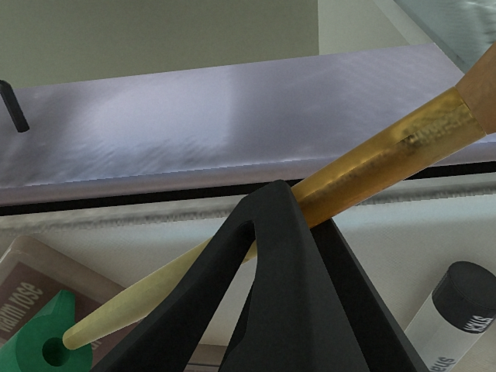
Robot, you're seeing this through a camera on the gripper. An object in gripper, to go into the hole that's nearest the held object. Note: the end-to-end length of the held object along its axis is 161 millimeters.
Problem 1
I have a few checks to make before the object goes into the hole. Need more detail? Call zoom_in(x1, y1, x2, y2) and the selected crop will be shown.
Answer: zoom_in(0, 242, 130, 372)
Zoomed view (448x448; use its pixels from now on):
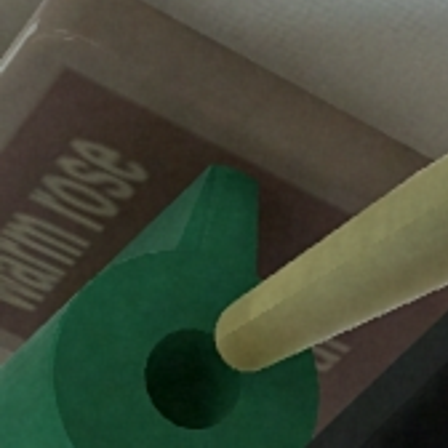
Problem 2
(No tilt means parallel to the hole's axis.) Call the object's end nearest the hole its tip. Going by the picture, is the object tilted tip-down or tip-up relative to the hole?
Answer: tip-up
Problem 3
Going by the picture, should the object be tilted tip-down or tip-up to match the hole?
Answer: tip-down
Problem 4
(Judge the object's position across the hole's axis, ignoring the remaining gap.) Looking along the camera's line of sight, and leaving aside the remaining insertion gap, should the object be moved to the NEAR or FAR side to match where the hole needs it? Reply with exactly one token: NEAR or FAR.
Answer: NEAR
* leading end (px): (240, 340)
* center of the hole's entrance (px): (193, 378)
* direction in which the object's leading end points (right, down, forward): [-0.75, 0.50, 0.44]
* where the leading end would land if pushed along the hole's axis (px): (210, 366)
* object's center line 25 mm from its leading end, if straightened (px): (378, 222)
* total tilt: 7°
